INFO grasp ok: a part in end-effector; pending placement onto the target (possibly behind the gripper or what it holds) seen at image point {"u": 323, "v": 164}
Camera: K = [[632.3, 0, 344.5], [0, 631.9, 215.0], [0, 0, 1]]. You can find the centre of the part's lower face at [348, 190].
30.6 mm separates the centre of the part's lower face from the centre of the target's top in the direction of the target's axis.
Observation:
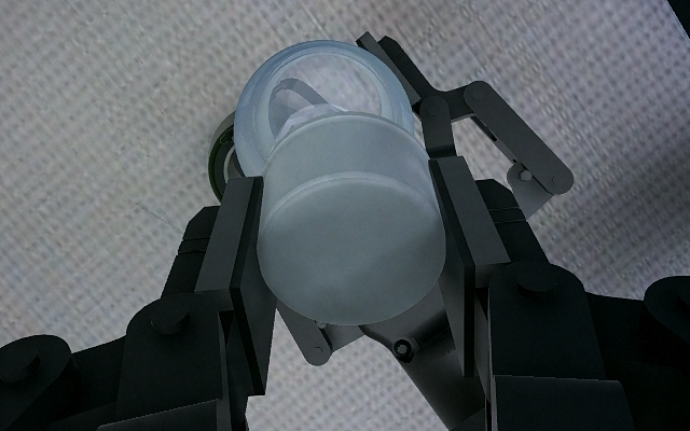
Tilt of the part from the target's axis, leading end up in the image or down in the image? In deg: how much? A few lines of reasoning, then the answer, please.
Leading end at [348, 190]
20 mm back along its center line: [352, 253]
If it were straight, that would be at [351, 215]
The difference has a component of 39.1 px down in the image
At about 5.76 px/mm, that's 39.1 / 5.76 = 6.8 mm
Its back end leans asin(6.8 / 20) = 20° that way, so its leading end points up in the image
Answer: 20° up

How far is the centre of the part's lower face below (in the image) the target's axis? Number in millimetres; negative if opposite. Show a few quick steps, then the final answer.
Leading end at [348, 190], target at [323, 164]
Gap along the axis ≈ 30.6 mm
Pushed straight on, it lands at [344, 165]
Its miss has a component of 0.2 px down in the image
Scale that way ≈ 4.08 px/mm
Offset = 0.2 / 4.08 = 0.0 mm
Answer: 0.0

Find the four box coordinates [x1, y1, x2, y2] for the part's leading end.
[260, 110, 435, 259]

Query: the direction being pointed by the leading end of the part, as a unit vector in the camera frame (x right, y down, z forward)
[-0.03, -0.56, 0.83]

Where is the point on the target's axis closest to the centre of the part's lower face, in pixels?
[321, 190]
